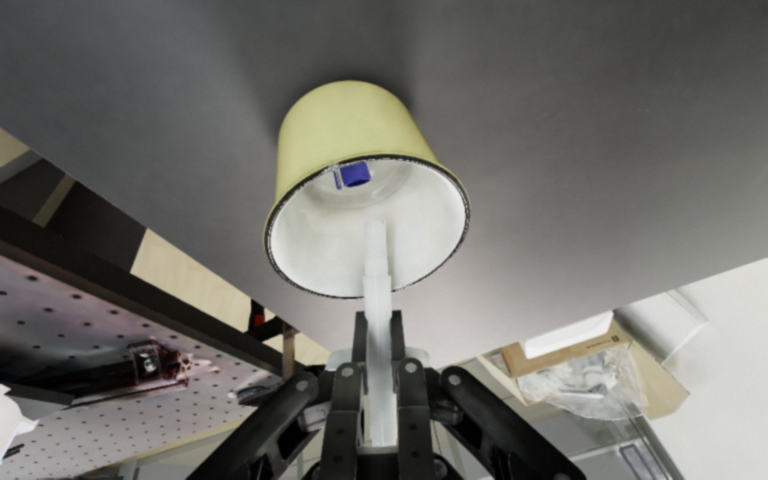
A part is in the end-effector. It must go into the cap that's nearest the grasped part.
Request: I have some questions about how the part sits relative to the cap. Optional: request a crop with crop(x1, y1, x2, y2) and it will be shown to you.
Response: crop(290, 160, 450, 320)
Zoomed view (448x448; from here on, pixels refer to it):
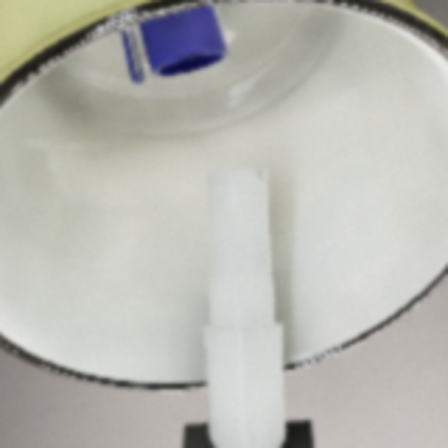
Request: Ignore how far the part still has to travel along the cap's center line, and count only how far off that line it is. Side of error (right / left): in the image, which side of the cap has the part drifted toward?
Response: Right
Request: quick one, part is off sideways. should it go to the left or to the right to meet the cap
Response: to the left
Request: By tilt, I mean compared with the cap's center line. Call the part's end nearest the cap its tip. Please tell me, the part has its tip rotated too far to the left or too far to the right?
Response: Too far to the right.
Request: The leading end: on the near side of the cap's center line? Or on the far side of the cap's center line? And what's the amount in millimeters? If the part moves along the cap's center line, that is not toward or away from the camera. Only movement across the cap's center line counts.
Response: Unclear from this view: somewhere between 3.0 mm to the near side and 9.0 mm to the far side. I'd look again from closer, or from another side.
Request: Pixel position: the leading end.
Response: (236, 172)
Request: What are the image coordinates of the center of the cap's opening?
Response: (190, 64)
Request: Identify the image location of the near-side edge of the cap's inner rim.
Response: (188, 57)
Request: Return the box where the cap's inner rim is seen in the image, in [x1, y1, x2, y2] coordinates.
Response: [157, 53, 222, 75]
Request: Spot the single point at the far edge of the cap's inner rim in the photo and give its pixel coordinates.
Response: (192, 71)
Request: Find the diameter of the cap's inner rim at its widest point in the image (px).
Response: 67
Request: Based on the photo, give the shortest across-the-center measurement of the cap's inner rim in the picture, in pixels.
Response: 14
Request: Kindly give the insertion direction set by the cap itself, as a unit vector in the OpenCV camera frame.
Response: [-0.26, -0.97, 0.02]
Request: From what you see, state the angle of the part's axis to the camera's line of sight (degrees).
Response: 86
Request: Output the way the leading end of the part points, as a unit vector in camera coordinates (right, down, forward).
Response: [-0.04, -1.00, 0.02]
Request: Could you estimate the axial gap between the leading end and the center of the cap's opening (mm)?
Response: 22.7
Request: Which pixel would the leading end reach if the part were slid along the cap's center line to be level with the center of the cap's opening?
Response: (206, 61)
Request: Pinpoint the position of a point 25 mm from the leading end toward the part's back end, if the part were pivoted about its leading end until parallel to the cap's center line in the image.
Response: (268, 295)
